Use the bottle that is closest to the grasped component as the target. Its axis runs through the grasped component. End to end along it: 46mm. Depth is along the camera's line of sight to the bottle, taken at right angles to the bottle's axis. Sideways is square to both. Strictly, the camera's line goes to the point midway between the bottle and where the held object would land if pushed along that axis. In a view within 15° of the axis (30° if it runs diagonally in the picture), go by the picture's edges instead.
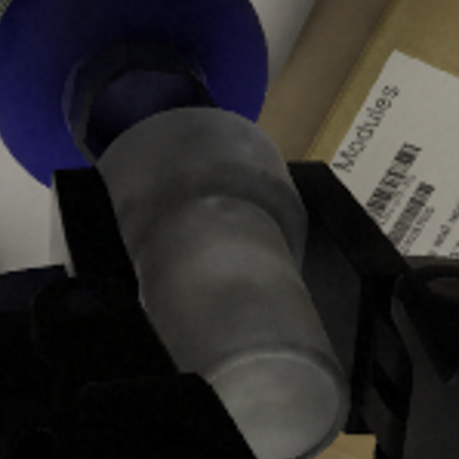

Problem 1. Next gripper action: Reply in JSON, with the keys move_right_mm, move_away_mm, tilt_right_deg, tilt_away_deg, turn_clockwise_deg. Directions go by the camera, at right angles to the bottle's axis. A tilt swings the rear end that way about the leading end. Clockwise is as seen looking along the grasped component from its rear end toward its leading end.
{"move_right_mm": -1.6, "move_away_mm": -2.6, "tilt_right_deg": 2, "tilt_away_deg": -6, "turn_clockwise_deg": 0}

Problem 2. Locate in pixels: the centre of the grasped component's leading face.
x=186, y=193

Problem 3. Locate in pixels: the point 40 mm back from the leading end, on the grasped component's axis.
x=254, y=380

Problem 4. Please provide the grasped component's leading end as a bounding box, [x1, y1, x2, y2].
[87, 105, 286, 275]

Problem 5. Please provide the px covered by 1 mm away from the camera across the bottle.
5.7

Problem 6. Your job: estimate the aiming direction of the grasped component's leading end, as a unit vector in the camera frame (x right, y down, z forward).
[-0.02, -0.48, 0.88]

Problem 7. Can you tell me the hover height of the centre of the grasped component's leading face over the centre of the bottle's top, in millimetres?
21.0 mm

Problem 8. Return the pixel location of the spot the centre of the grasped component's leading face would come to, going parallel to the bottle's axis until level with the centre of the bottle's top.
x=161, y=137
